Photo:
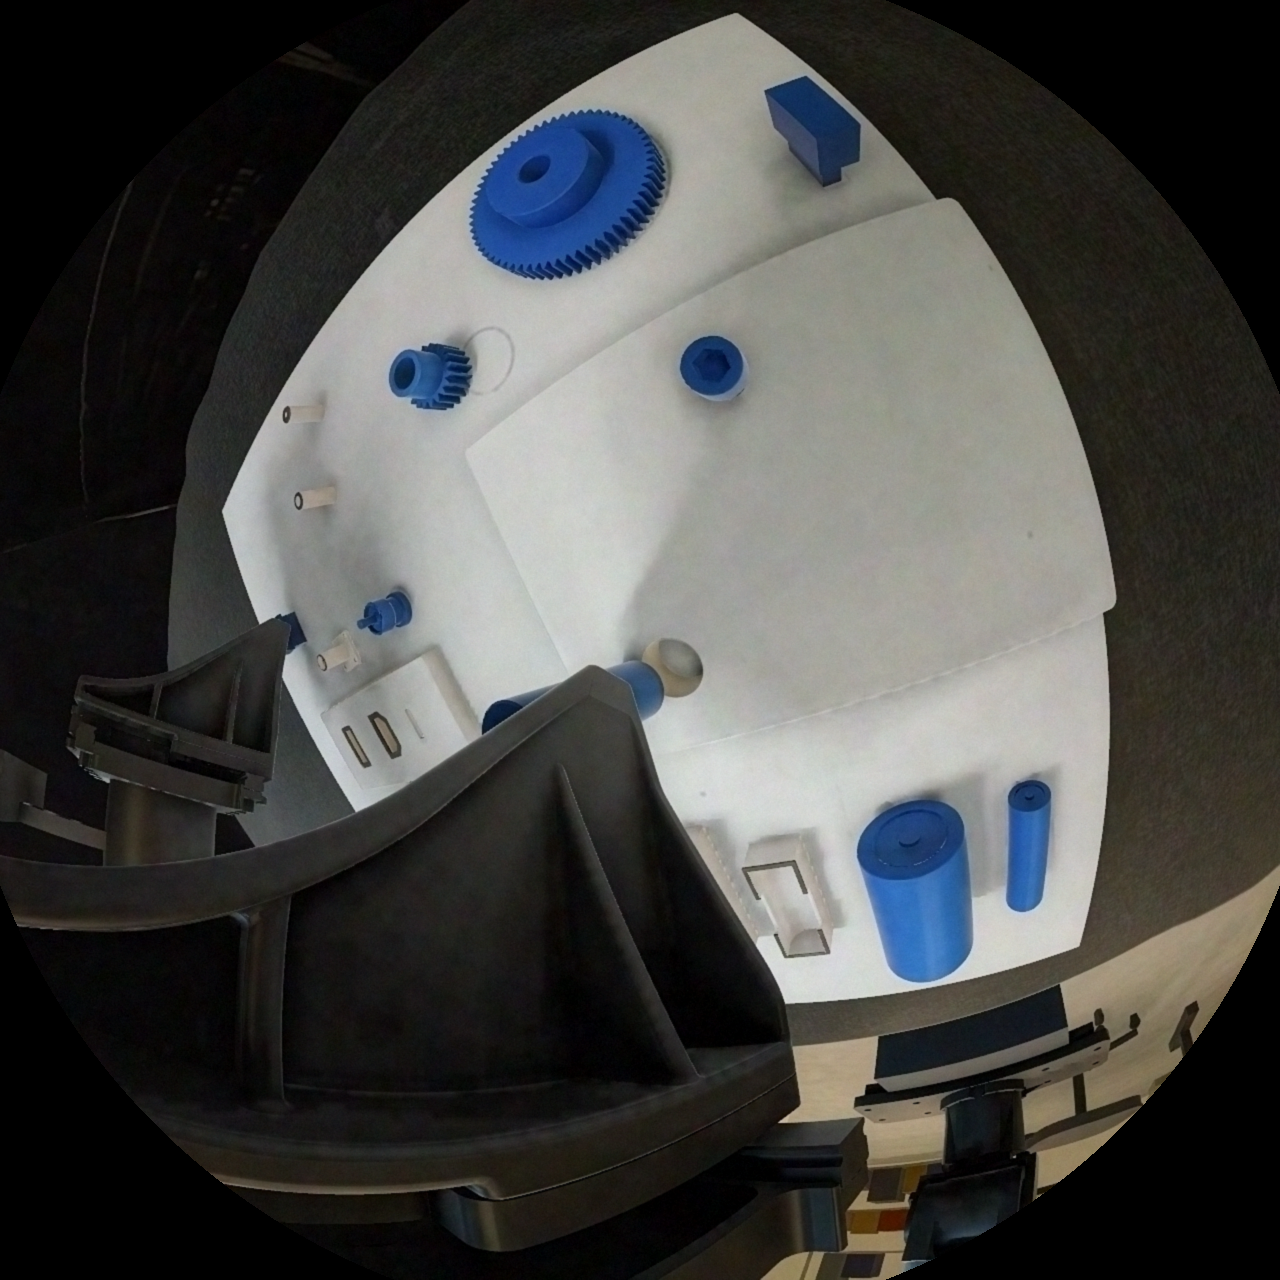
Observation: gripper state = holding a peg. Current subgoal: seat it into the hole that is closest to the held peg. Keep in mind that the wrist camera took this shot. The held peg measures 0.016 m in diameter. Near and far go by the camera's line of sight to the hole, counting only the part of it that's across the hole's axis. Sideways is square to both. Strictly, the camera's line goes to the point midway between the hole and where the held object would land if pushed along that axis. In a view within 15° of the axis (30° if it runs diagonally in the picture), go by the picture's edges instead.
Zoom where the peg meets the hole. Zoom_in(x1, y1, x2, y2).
zoom_in(550, 580, 770, 800)
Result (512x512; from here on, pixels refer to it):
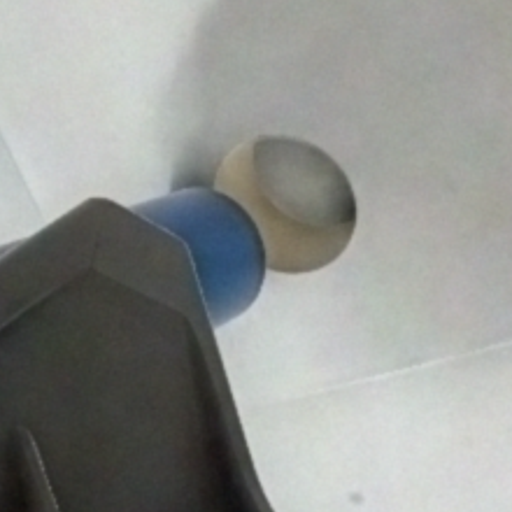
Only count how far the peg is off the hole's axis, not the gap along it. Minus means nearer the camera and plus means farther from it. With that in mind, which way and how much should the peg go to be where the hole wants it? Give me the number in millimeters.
-10 mm
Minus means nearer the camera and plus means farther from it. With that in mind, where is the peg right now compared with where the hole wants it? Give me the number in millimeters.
+10 mm
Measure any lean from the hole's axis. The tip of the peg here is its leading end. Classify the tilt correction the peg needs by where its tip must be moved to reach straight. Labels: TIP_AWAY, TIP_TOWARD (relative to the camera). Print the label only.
TIP_TOWARD
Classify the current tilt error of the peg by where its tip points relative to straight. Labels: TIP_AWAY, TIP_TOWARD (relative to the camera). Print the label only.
TIP_AWAY
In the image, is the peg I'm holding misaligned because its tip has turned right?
Yes
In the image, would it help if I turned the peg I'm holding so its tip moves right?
No
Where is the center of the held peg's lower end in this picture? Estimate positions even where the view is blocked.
(204, 255)
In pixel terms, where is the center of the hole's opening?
(283, 206)
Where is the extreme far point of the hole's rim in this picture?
(242, 254)
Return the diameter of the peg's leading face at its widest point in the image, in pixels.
139 px
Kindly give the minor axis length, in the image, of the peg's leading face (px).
119 px
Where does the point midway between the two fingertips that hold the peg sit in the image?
(65, 265)
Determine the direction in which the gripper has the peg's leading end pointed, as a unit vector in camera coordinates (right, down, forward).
[0.47, -0.11, 0.88]
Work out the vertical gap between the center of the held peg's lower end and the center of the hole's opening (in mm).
4 mm
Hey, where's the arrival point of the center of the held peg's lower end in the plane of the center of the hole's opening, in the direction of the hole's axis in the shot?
(215, 242)
